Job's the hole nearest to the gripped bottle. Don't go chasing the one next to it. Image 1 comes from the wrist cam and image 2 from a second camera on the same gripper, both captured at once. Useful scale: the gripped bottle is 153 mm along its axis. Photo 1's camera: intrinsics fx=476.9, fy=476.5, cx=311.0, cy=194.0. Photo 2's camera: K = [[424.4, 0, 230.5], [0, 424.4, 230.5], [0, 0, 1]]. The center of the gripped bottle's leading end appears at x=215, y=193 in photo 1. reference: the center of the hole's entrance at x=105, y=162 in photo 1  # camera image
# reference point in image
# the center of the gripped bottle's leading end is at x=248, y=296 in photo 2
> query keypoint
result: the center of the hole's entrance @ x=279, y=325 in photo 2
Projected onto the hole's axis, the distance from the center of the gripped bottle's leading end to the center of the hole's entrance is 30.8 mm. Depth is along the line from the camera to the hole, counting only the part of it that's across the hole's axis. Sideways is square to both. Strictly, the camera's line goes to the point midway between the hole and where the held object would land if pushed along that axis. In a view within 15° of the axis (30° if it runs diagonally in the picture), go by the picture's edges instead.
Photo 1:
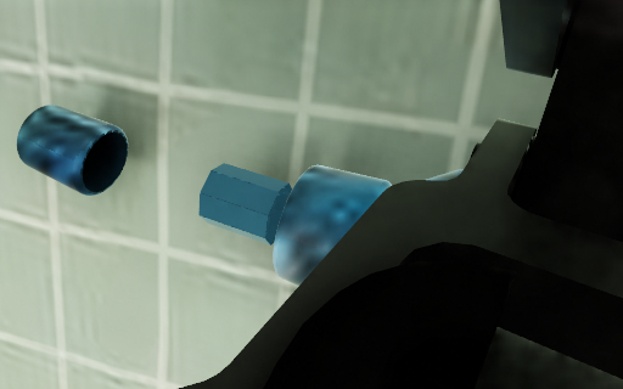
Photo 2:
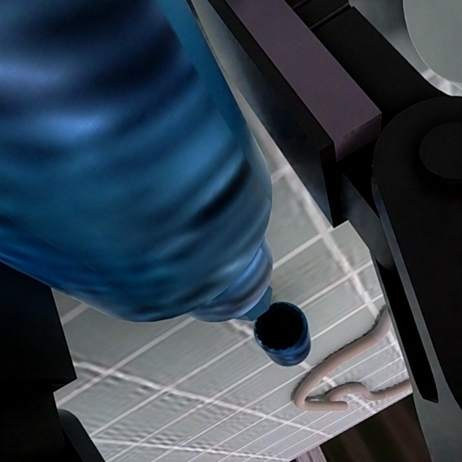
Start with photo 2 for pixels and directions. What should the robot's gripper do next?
Swing the gripped bottle's back end 6 degrees right and 4 degrees away from the camera, pivoting on its leading end. Shift the gripped bottle 5 mm right and 1 mm away from the camera. Then push it straight in.

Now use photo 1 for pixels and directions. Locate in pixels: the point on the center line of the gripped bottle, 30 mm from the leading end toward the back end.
x=334, y=233

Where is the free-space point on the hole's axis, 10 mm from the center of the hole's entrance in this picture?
x=139, y=177

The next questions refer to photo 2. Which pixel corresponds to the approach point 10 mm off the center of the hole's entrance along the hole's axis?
x=274, y=314

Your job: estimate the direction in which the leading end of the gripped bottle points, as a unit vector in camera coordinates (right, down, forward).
[0.33, 0.44, 0.84]

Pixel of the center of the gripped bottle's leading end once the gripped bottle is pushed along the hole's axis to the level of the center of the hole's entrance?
x=269, y=334

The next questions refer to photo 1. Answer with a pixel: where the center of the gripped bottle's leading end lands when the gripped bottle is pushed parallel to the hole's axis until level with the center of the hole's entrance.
x=105, y=146
